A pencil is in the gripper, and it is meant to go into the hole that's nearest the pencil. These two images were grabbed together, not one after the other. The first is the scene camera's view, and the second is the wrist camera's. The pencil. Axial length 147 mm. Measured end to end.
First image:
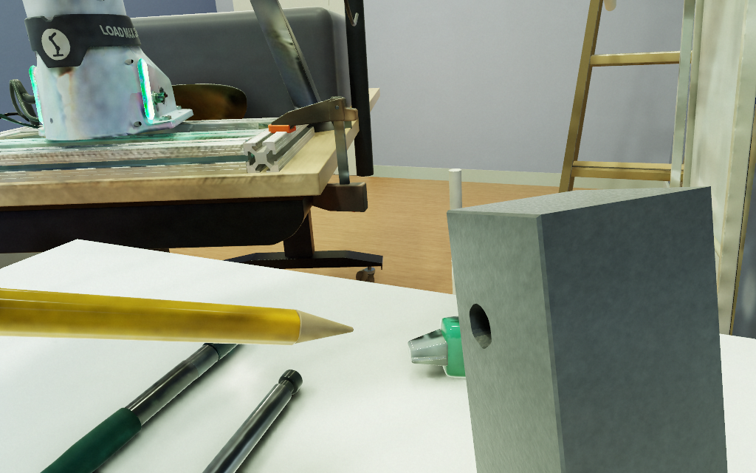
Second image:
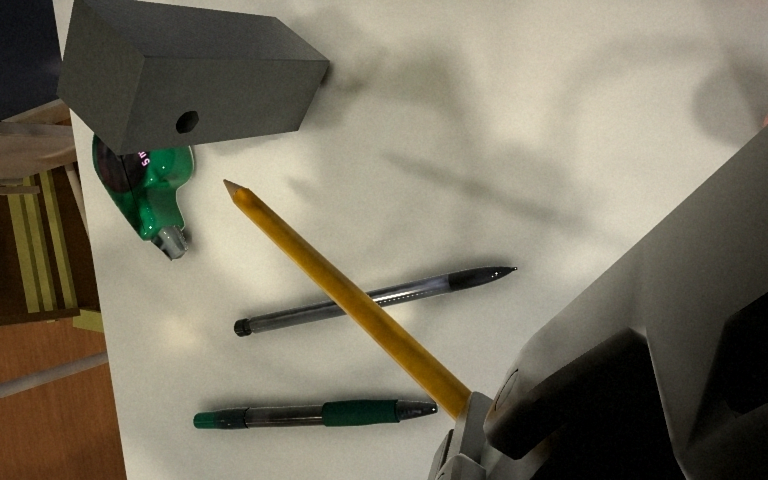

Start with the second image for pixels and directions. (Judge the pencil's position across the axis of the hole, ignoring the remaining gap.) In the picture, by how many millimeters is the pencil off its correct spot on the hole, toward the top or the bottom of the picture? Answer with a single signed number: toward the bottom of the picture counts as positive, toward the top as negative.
+6.1 mm

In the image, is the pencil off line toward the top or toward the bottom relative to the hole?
Toward the bottom

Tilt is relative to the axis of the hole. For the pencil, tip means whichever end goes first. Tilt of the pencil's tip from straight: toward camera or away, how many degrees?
Away, 23°

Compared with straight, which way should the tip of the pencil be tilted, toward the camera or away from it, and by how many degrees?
Toward the camera, 23°

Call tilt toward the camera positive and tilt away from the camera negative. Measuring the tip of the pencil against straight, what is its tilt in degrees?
-23°
